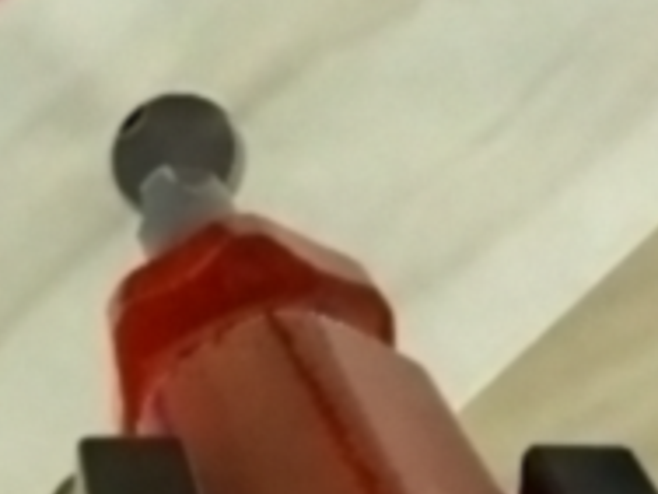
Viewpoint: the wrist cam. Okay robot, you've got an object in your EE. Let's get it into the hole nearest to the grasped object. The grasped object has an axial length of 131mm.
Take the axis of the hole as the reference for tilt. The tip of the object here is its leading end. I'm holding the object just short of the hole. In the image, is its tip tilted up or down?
Up
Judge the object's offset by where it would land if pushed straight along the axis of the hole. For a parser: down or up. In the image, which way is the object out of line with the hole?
down
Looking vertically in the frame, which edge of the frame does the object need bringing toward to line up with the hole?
The top edge
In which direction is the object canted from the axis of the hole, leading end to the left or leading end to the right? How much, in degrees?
1° left
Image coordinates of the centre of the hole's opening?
(179, 159)
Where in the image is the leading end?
(169, 183)
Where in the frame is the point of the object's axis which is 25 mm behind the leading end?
(200, 254)
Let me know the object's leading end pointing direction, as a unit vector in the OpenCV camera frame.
[-0.02, -0.26, 0.96]
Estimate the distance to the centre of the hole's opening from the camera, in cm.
27.8 cm
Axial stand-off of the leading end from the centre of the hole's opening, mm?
Can't tell exactly from nearly end-on: roughly 0 to 24 mm. A look from the side would help.
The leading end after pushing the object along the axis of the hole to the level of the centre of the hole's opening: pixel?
(159, 170)
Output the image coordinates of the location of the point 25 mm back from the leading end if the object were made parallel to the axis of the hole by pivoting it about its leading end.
(195, 215)
